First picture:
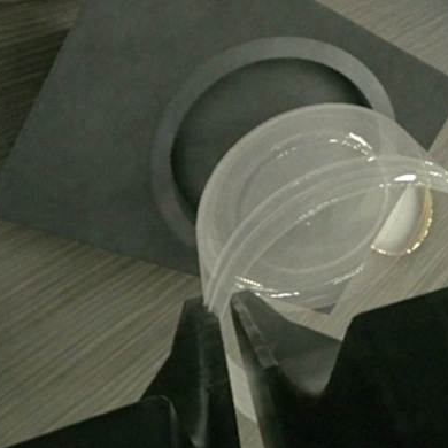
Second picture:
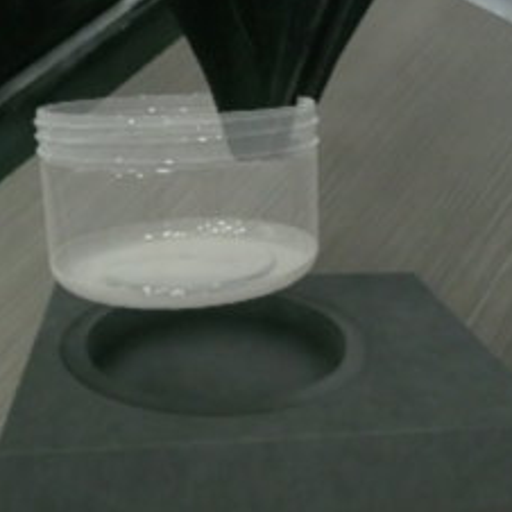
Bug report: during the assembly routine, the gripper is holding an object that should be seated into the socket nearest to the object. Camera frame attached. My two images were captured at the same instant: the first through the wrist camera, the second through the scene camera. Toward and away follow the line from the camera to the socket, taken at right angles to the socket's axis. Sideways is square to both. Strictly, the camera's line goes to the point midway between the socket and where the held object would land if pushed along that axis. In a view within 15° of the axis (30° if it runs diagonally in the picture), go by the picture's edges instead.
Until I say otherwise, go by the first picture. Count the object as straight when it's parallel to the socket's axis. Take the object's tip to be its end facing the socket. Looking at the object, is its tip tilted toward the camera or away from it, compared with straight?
toward
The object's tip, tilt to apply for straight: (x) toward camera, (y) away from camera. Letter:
y
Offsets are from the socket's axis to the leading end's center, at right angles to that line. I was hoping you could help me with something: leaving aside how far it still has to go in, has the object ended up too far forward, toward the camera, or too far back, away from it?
back
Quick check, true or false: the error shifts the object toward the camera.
False
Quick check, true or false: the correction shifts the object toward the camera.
True
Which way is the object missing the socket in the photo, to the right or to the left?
It's missing it to the right.
